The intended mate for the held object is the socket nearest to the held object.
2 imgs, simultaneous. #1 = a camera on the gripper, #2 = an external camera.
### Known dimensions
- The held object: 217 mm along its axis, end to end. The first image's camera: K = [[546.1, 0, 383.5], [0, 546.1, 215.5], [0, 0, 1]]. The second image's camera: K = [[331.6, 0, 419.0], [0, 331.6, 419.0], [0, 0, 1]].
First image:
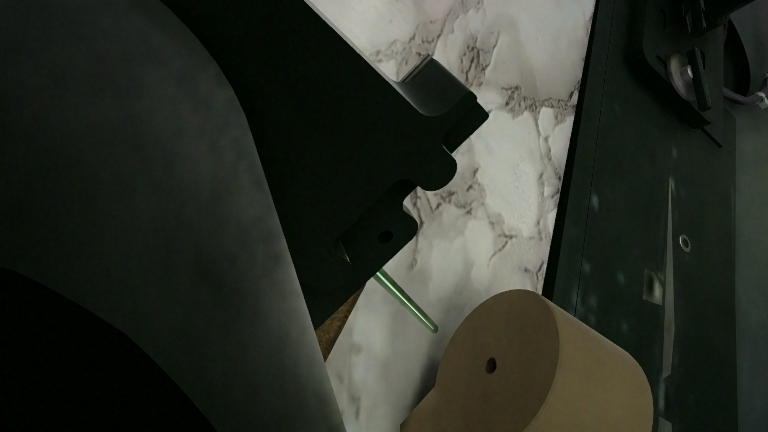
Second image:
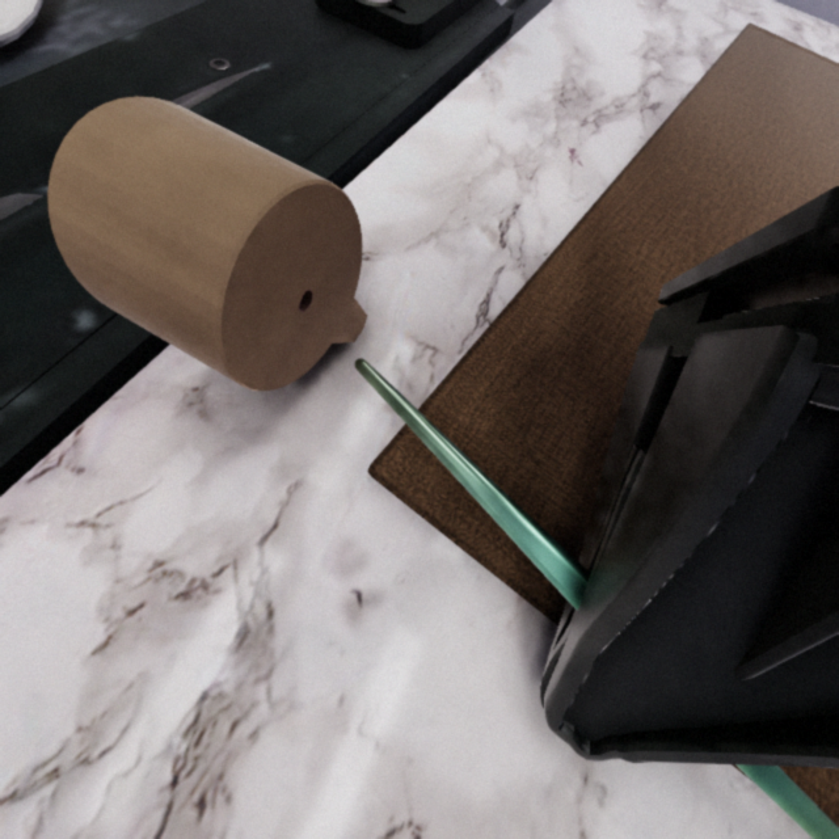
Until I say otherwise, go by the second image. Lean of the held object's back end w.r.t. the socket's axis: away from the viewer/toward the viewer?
Toward

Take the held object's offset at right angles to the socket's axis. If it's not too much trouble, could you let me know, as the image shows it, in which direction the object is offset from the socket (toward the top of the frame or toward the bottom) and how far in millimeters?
Toward the bottom of the frame, 6.2 mm

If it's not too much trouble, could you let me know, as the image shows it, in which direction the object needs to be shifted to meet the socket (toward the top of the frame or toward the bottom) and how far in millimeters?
Toward the top of the frame, 6.2 mm

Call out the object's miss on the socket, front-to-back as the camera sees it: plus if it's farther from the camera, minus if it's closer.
+3.8 mm

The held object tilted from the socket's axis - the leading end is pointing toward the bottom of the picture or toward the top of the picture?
Up

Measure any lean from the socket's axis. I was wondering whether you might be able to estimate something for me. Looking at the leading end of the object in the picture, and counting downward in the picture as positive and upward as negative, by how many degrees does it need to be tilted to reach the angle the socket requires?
+15°
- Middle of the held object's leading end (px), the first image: (437, 331)
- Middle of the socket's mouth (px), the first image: (490, 365)
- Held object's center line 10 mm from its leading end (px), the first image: (411, 307)
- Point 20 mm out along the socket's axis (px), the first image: (434, 334)
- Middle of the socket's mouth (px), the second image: (306, 301)
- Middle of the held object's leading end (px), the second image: (356, 360)
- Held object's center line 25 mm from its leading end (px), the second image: (432, 436)
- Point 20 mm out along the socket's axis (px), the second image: (383, 343)
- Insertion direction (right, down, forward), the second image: [-0.87, -0.49, 0.09]
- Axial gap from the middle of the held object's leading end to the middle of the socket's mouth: 15.2 mm
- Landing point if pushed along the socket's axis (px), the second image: (302, 329)
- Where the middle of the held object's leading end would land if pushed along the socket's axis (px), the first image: (477, 354)
